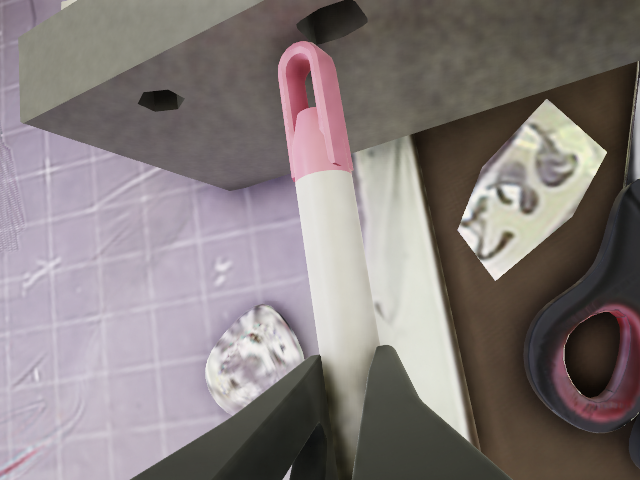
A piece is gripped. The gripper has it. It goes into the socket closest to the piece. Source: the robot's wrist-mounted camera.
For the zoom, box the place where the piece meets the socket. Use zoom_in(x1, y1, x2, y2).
zoom_in(90, 0, 430, 340)
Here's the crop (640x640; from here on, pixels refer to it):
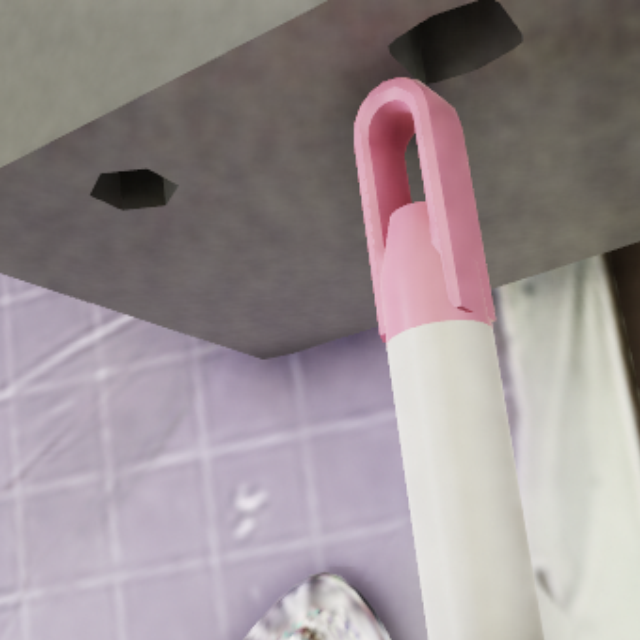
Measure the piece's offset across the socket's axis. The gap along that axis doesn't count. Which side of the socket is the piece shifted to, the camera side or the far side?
The far side, 2.9 mm.
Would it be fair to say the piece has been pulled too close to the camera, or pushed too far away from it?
pushed
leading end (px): (401, 91)
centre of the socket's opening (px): (456, 43)
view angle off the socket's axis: 55°
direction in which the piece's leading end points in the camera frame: [-0.15, -0.97, 0.20]
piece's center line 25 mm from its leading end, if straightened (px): (429, 276)
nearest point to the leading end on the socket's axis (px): (460, 67)
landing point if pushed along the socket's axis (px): (398, 69)
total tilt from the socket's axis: 0°
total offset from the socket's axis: 8.2 mm
